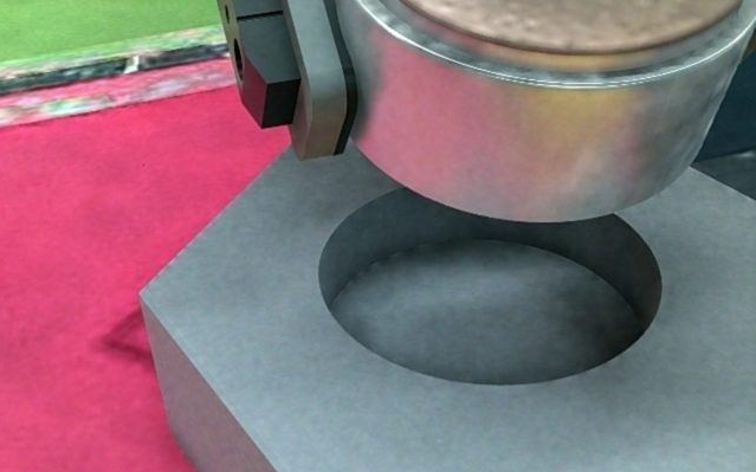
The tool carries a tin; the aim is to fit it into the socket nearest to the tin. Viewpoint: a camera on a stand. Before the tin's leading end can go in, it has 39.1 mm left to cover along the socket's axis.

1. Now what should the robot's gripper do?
Tilt the tin's top 6° left and 12° farther from the camera, pivoting on its bottom. Shift the tin 3 mm left and 4 mm farther from the camera. Then guide it straight in.
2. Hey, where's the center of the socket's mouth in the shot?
[485, 266]
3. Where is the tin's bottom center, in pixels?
[515, 88]
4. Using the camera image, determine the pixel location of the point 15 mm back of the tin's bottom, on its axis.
[533, 8]
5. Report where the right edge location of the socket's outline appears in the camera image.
[661, 278]
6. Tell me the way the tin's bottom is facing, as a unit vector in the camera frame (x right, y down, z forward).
[0.00, 0.62, 0.78]
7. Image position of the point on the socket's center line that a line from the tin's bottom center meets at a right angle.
[497, 76]
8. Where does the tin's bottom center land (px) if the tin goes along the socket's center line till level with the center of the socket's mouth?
[499, 281]
